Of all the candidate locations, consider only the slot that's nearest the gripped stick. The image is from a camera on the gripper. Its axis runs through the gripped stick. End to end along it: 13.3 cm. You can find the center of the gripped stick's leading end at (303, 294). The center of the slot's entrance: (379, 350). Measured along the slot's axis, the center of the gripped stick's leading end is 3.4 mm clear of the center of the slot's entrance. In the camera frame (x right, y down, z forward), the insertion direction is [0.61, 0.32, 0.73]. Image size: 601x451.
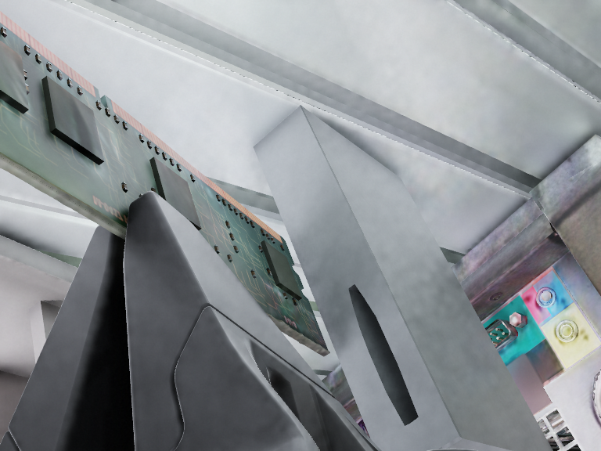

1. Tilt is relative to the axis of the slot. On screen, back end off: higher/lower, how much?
Higher, 7°

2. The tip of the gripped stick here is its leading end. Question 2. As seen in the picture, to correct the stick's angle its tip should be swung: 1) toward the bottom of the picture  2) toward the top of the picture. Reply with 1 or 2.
2

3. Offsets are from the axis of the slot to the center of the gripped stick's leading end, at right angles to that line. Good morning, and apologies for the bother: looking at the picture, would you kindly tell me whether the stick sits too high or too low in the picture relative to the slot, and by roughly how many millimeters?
Too high, by 5 mm

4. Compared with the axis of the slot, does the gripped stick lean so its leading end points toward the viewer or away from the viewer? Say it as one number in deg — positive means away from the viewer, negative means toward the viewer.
7

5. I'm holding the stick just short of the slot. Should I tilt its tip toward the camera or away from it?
Toward the camera.

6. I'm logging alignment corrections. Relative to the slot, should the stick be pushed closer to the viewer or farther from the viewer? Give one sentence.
It should be pushed closer to the viewer.

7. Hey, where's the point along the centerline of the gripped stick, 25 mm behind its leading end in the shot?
(241, 251)

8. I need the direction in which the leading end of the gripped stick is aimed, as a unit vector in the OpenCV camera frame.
[0.48, 0.41, 0.78]

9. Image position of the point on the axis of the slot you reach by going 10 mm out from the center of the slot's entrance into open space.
(351, 339)

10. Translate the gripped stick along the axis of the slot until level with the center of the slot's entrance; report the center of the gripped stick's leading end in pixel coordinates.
(312, 298)

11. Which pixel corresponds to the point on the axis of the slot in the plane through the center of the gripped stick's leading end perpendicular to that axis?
(370, 346)

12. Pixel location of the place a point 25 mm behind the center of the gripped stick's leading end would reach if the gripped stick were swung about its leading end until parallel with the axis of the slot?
(225, 261)
